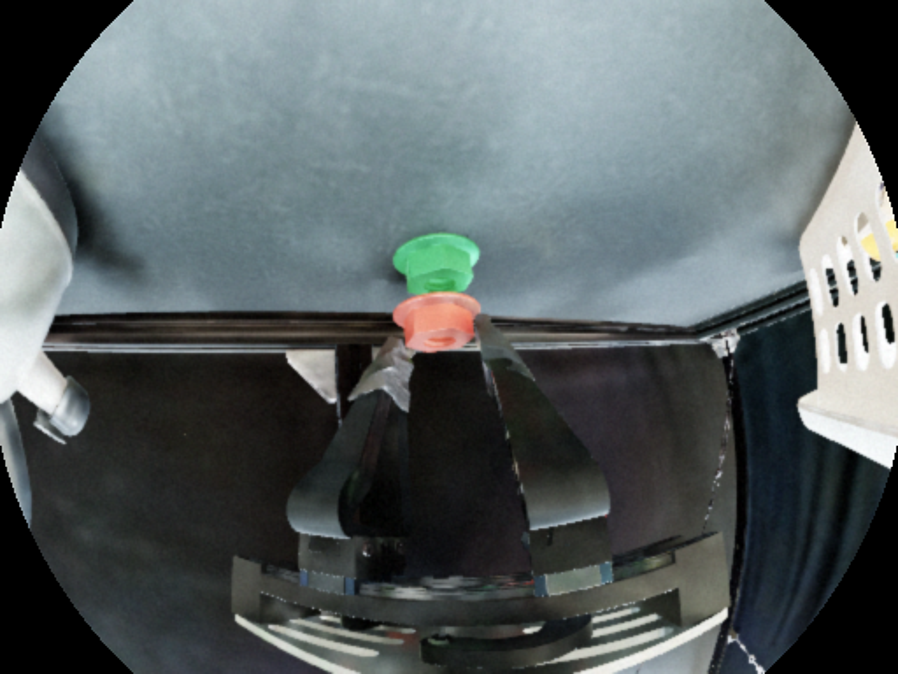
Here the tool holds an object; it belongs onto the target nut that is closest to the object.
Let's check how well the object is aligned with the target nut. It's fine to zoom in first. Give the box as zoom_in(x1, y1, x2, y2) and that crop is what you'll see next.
zoom_in(300, 230, 480, 410)
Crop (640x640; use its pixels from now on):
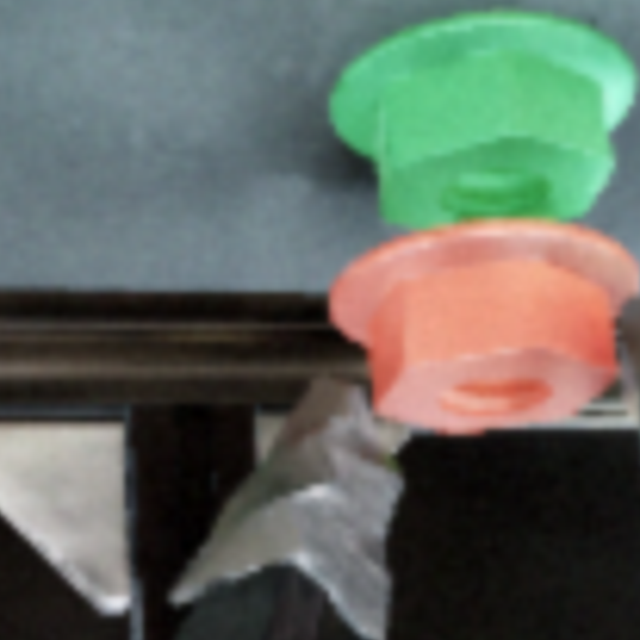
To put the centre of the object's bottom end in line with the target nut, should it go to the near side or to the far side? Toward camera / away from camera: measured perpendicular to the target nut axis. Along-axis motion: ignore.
near side
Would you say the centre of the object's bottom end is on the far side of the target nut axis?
yes
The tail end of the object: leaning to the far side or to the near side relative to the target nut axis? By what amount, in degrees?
near side, 5°
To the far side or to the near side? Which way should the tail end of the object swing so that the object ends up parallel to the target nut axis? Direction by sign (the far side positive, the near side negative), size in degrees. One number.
5
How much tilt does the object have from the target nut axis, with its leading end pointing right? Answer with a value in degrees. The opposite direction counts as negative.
0
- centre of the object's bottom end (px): (484, 288)
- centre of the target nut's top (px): (494, 195)
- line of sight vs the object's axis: 66°
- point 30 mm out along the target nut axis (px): (525, 467)
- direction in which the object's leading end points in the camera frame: [-0.11, -0.94, 0.33]
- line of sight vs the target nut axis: 66°
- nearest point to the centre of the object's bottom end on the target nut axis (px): (502, 266)
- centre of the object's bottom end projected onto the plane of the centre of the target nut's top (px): (476, 220)
